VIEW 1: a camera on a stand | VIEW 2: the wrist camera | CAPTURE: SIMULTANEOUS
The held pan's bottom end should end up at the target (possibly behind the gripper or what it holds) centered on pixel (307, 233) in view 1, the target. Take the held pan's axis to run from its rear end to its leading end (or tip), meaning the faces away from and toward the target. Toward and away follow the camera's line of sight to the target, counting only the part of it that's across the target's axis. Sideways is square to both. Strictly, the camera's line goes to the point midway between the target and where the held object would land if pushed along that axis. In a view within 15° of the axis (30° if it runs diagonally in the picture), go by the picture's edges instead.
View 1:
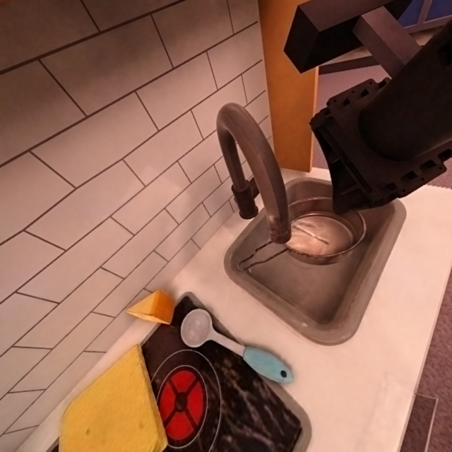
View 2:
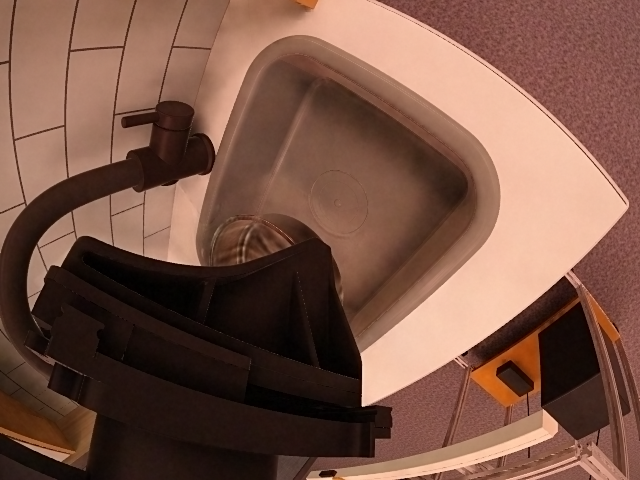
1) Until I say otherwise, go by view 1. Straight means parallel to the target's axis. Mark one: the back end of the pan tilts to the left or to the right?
left
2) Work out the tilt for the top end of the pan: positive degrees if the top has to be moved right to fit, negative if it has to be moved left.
+3°
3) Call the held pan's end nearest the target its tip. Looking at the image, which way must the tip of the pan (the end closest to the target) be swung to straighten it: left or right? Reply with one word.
left
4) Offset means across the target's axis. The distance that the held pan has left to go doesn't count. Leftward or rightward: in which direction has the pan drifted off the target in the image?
Rightward
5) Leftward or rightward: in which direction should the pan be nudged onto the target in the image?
Leftward
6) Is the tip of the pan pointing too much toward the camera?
Yes
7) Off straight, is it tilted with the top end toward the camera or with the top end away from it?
Top away
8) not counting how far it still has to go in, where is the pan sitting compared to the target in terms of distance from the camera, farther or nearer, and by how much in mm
nearer, 17.6 mm
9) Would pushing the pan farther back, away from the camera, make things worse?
No
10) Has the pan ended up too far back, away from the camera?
No
